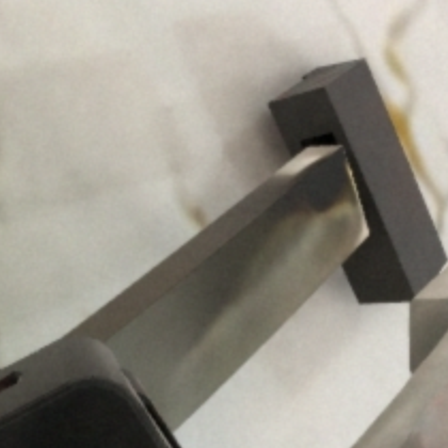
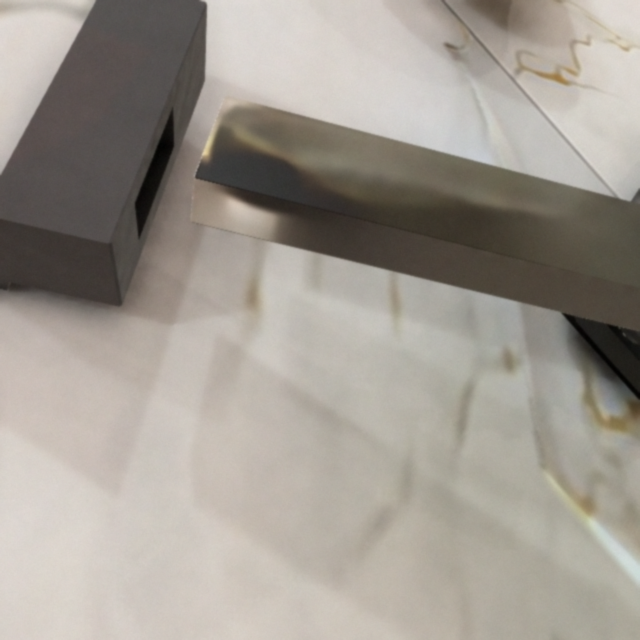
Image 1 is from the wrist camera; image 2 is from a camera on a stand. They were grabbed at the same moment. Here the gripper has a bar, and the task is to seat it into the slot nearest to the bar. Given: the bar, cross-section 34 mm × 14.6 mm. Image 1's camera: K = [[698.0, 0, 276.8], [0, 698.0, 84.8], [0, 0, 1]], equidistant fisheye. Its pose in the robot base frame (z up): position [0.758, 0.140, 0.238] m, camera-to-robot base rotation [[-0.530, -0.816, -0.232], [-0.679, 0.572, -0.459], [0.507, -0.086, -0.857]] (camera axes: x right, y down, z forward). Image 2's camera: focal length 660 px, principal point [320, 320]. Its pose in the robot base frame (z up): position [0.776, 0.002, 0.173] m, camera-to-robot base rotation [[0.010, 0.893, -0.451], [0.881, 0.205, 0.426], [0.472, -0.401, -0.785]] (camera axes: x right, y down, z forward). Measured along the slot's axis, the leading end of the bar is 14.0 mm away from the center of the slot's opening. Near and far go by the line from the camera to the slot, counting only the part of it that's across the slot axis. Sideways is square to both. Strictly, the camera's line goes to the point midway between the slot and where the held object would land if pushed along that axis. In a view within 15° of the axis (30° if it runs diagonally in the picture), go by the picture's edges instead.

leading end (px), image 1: [339, 190]
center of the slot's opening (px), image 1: [334, 179]
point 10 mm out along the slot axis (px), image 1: [320, 192]
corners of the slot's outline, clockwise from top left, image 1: [299, 140], [332, 132], [369, 218], [336, 222]
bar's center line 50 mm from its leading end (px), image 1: [250, 272]
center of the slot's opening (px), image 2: [156, 172]
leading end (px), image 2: [207, 156]
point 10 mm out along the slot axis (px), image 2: [192, 181]
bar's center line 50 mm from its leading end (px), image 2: [397, 204]
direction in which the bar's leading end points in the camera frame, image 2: [-0.97, -0.23, -0.09]
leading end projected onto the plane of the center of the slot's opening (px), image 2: [152, 143]
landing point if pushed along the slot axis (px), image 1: [359, 171]
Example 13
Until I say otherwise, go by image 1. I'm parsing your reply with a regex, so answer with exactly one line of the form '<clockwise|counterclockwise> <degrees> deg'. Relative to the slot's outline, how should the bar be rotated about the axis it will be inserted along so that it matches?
counterclockwise 8.8 deg
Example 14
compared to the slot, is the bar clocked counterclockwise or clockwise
clockwise
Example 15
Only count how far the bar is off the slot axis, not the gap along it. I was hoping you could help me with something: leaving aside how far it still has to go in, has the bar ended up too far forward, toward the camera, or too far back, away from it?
forward
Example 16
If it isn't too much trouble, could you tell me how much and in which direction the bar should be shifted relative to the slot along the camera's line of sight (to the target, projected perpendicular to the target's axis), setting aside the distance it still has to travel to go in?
11.4 mm away from the camera
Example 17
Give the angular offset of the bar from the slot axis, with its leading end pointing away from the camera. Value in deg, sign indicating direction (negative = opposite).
-1.3
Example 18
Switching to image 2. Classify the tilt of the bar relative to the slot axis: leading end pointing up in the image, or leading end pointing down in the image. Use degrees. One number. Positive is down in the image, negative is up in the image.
-0.5
